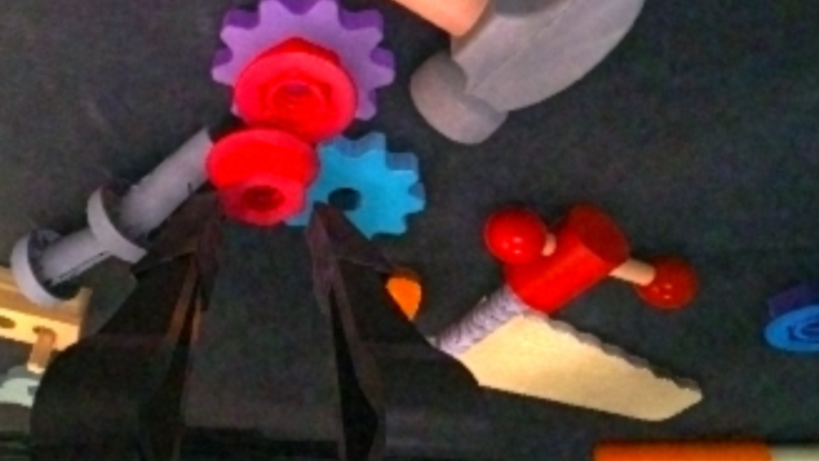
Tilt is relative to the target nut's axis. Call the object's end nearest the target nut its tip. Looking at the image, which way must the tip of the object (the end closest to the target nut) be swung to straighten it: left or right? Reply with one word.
right
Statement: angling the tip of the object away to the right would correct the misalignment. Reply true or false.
true
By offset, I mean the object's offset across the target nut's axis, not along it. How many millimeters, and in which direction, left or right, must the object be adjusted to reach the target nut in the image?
7.0 mm, right
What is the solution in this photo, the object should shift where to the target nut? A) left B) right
B
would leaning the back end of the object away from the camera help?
no
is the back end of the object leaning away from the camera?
yes
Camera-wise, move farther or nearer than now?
Nearer
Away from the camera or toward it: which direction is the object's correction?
Toward the camera.
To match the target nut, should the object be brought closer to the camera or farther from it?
Closer
